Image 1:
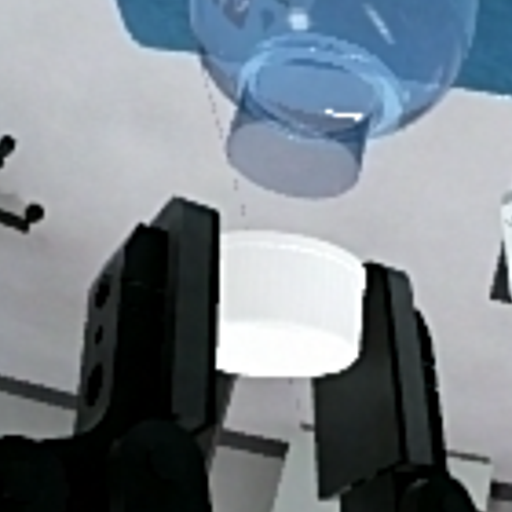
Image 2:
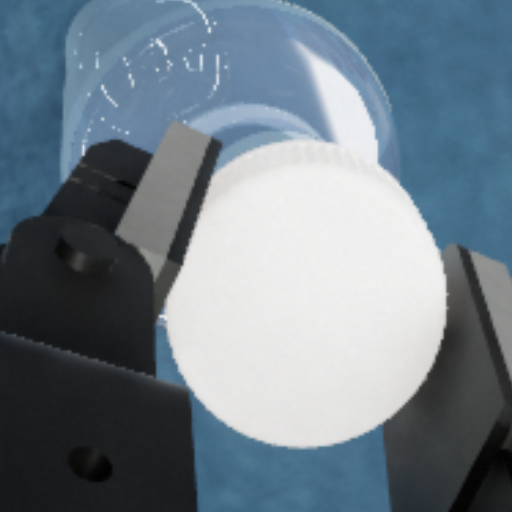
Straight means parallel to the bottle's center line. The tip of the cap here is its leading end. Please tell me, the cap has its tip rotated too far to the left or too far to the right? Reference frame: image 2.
Too far to the right.

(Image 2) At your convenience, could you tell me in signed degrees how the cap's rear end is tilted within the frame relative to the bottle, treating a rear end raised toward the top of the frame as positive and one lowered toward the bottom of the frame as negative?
+3°

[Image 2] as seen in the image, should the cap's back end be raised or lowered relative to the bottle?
it should be lowered.
